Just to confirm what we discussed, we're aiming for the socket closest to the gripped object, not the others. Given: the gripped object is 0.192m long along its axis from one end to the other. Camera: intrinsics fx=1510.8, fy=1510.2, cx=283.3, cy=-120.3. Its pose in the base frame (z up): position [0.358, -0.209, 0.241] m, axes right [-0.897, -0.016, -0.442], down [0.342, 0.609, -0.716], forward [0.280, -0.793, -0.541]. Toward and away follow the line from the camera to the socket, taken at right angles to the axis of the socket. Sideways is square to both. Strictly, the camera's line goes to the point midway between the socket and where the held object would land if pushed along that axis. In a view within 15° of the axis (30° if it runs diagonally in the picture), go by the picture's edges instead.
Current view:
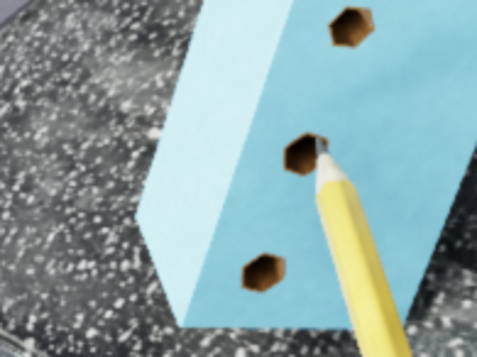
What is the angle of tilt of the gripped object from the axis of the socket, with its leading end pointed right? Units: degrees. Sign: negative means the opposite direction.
9
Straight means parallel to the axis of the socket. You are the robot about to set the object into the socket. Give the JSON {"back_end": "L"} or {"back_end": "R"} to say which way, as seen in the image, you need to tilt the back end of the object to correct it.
{"back_end": "R"}
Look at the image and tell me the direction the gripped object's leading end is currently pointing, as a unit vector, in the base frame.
[0.23, -0.97, -0.02]
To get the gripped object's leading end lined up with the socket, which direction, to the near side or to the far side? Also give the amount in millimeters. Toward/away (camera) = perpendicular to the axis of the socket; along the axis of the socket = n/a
Far side, 8 mm
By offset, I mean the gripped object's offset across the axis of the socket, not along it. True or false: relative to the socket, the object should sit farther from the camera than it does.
True
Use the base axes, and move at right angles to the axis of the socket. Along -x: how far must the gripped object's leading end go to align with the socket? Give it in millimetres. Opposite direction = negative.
-3
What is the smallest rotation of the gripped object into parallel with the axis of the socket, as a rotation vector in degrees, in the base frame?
[-1, 0, 9]
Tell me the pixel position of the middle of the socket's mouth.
[305, 154]
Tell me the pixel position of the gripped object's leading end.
[317, 138]
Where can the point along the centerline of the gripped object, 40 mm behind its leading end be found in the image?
[370, 304]
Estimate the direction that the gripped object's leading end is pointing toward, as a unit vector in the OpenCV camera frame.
[-0.18, -0.50, 0.85]
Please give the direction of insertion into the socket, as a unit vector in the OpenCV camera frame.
[-0.33, -0.43, 0.84]
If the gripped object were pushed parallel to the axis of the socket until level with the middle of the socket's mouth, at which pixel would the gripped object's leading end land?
[305, 117]
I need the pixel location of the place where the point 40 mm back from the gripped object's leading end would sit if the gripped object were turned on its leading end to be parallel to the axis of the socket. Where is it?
[407, 287]
